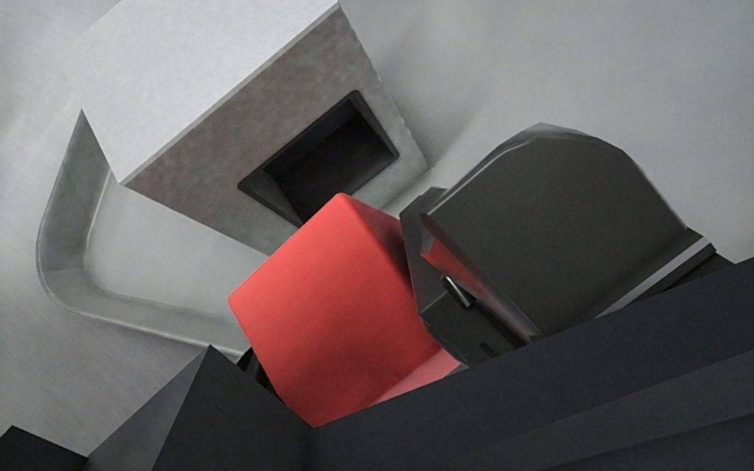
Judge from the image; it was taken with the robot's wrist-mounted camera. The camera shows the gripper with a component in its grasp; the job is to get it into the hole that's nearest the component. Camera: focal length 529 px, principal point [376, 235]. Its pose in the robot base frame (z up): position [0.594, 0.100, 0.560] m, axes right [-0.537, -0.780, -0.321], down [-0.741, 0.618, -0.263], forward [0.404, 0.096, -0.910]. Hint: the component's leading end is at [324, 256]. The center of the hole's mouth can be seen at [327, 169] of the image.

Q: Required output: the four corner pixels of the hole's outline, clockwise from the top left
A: [243, 184], [353, 95], [395, 157], [306, 227]
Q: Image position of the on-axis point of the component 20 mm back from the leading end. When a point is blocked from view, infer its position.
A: [368, 323]
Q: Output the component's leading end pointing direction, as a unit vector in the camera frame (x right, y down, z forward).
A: [-0.54, -0.74, 0.39]
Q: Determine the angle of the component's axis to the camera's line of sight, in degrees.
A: 66
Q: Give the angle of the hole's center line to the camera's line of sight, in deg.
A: 57
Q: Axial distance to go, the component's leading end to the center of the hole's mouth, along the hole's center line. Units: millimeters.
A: 29.2 mm
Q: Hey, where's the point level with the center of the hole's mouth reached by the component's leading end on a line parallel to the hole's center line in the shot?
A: [269, 172]
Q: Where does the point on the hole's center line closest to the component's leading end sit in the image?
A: [381, 244]
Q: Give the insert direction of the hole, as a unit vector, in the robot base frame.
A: [1.00, 0.00, 0.00]
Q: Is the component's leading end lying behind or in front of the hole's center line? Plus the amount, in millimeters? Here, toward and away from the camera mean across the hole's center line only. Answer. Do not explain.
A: 14.6 mm in front
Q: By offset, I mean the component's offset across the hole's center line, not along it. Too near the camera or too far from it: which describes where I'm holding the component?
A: Too near the camera.
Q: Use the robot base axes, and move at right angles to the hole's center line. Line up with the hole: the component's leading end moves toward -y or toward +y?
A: -y
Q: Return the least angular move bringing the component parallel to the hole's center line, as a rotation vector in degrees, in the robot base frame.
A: [0, 1, 0]
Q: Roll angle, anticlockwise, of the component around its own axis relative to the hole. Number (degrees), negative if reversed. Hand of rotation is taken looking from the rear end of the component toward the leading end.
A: +9
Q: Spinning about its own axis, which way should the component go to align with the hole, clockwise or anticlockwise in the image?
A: It should go clockwise.
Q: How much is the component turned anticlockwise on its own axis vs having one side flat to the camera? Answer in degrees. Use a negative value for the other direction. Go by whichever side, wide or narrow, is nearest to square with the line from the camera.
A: +21
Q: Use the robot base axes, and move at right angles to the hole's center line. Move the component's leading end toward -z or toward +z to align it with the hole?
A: -z
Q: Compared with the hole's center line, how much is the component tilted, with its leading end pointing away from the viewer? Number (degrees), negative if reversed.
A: -1
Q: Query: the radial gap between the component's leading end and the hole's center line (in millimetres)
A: 20.0
